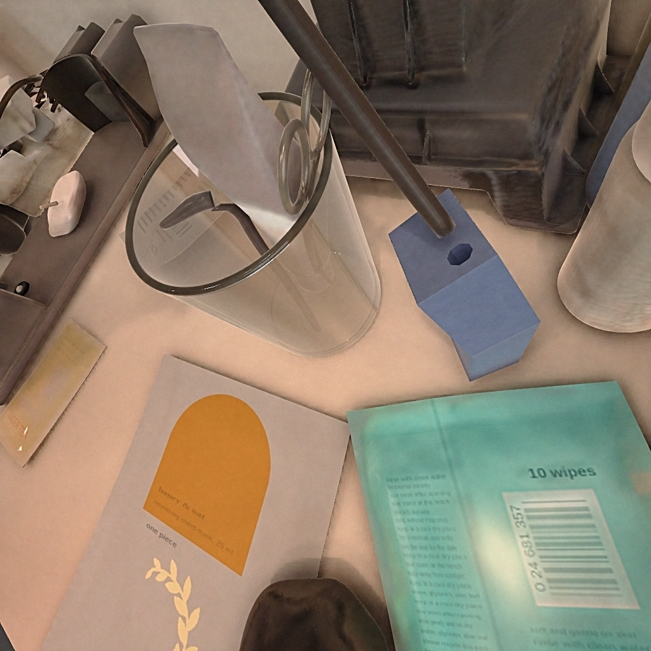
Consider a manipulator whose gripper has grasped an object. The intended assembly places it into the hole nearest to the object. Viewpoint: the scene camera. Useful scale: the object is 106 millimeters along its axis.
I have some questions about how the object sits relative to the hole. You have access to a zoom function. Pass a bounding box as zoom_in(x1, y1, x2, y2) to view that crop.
zoom_in(360, 130, 530, 300)
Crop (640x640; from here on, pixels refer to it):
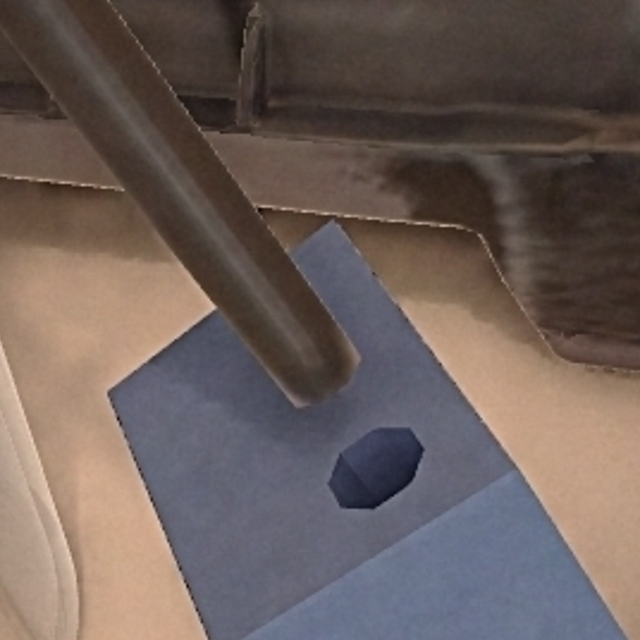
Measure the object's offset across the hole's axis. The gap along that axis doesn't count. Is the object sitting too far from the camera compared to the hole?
Yes
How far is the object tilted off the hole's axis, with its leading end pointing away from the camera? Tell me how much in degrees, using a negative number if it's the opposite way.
-12
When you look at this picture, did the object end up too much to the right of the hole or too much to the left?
right
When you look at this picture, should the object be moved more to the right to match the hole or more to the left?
left
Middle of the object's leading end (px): (324,377)
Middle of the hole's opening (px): (374,468)
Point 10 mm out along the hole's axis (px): (309,381)
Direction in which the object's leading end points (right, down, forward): [0.67, 0.58, 0.46]
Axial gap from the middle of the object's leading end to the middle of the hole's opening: 8 mm
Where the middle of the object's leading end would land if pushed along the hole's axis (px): (377,448)
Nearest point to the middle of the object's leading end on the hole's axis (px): (321,398)
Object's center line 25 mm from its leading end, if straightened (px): (118,99)
